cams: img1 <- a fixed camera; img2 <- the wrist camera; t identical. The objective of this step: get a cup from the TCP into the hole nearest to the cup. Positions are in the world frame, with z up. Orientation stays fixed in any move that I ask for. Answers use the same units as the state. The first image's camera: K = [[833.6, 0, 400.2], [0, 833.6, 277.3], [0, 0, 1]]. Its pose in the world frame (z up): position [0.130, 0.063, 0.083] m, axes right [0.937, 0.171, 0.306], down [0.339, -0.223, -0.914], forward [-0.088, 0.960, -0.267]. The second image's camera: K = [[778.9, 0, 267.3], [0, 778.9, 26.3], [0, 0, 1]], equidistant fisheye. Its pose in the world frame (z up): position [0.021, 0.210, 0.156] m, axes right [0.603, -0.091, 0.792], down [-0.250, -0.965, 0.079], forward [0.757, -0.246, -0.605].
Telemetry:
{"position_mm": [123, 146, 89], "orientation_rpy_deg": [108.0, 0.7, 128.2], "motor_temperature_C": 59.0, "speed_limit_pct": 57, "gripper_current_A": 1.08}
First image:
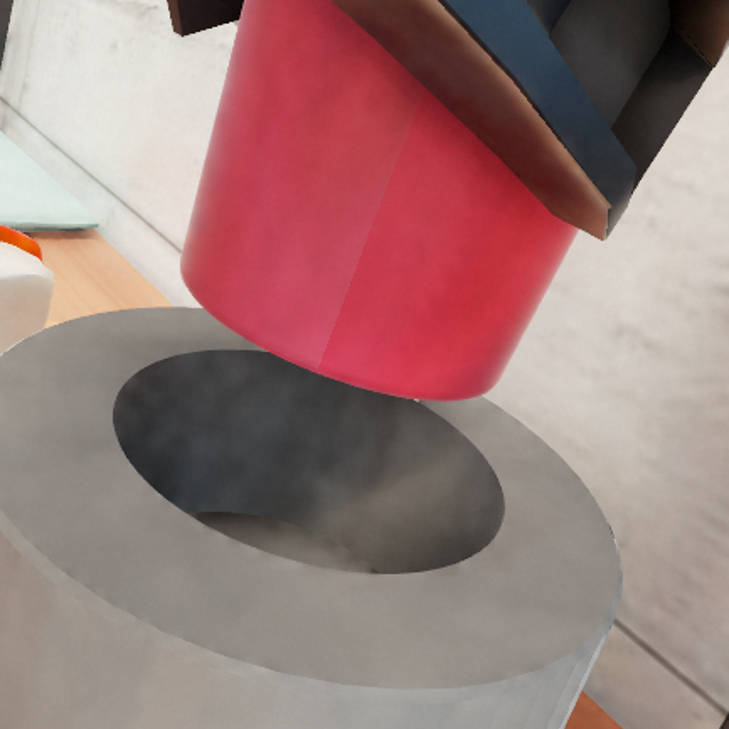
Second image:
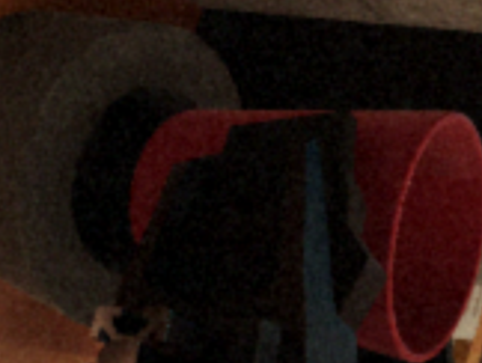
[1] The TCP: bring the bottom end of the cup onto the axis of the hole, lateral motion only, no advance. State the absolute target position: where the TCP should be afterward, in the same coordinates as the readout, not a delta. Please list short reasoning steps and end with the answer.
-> Now at [123, 146, 89]
Move by [2, -1, 0]
x: 123 + 2 = 125
y: 146 - 1 = 145
z: 89 + 0 = 89
Answer: [125, 145, 89]
